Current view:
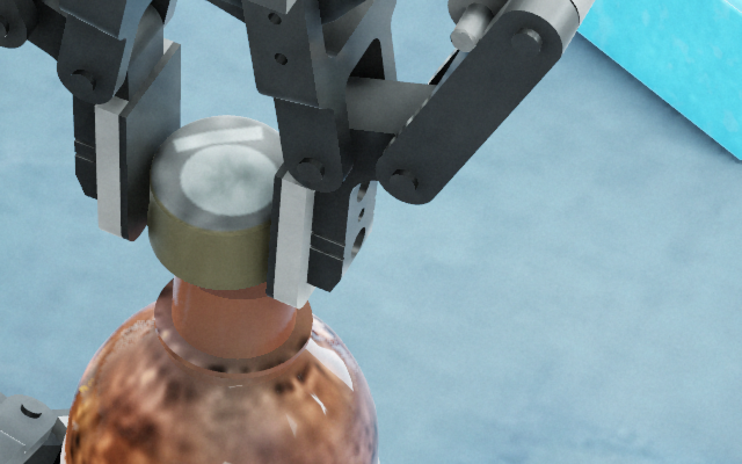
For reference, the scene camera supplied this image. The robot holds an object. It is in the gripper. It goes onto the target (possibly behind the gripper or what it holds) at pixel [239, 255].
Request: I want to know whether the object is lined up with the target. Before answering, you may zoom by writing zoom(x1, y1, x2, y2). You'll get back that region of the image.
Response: zoom(120, 50, 430, 360)
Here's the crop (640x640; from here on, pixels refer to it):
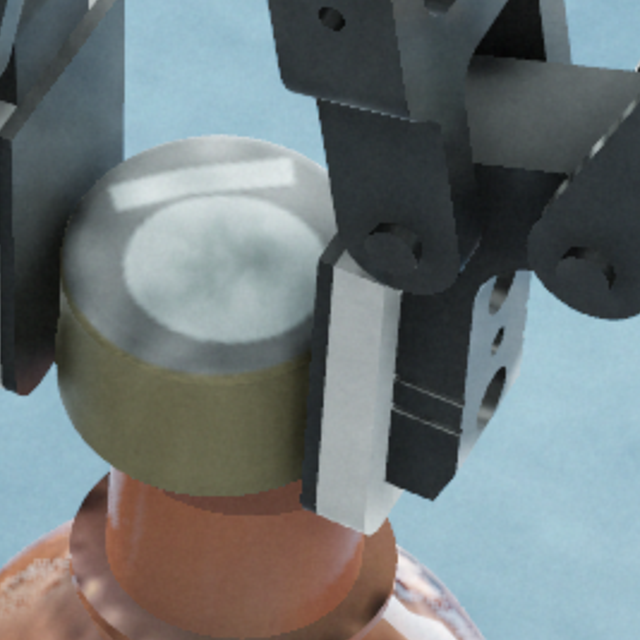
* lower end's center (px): [219, 368]
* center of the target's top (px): [244, 423]
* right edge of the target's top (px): [376, 433]
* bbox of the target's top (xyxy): [114, 335, 375, 515]
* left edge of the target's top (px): [112, 414]
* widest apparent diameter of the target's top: 262 px
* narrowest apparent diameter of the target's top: 180 px
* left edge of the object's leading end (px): [56, 361]
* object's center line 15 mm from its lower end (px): [217, 269]
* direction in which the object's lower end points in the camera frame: [-0.03, 0.61, 0.79]
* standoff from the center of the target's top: 5.9 mm
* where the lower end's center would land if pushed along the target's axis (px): [215, 413]
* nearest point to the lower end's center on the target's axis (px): [248, 379]
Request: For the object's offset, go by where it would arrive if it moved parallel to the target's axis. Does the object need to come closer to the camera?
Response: Yes.
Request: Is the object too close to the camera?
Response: No.
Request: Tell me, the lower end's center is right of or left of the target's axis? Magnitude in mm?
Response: left, 2.8 mm
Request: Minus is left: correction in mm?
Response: 2.8 mm
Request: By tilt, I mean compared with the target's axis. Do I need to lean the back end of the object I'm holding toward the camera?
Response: No.
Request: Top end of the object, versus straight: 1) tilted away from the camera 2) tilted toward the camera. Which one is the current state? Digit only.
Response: 2
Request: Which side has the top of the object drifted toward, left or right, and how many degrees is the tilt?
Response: Left, 3°
